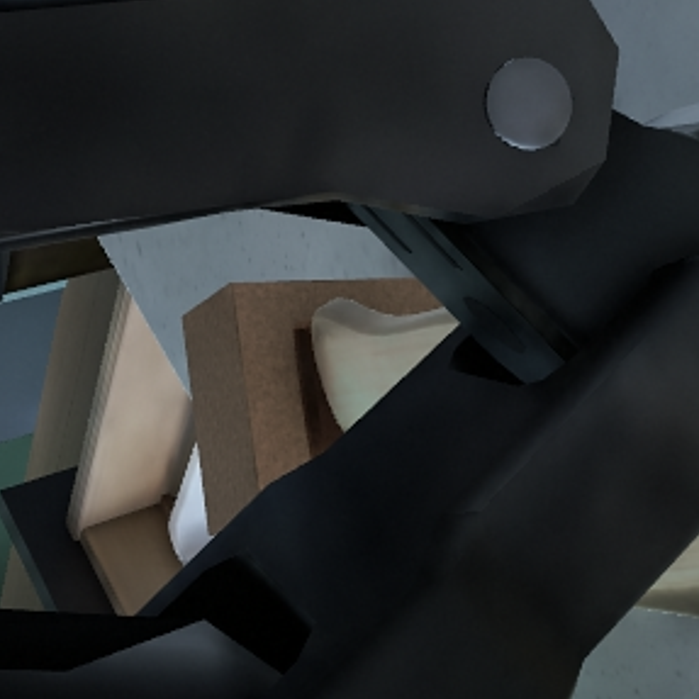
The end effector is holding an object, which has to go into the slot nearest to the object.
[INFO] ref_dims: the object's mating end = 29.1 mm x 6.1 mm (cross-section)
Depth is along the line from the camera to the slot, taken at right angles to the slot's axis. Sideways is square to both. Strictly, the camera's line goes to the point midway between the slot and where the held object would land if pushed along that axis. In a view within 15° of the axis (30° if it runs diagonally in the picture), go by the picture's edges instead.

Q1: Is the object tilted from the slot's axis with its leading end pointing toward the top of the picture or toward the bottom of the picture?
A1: Up
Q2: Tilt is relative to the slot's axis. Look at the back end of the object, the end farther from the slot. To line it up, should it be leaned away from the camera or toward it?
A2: Away
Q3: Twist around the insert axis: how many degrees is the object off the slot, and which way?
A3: 15°, counterclockwise
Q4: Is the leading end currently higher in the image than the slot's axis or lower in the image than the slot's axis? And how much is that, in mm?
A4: 2.7 mm higher
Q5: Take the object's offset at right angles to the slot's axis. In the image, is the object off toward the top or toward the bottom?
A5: Top
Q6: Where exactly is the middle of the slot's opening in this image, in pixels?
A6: (319, 392)
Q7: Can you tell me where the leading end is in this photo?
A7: (331, 371)
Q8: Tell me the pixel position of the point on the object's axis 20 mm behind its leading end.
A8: (365, 374)
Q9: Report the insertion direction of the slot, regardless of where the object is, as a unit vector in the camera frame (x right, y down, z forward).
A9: [-0.52, 0.26, 0.81]
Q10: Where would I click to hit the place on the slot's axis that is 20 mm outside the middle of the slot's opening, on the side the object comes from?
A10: (363, 371)
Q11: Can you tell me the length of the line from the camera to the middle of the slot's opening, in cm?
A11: 32.1 cm
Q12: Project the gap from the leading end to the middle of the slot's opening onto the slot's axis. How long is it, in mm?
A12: 6.4 mm
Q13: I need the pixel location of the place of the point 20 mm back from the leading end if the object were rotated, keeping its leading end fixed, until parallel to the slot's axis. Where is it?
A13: (376, 348)
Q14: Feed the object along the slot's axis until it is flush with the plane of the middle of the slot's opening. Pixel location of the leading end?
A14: (317, 378)
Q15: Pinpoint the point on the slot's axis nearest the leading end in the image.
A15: (333, 385)
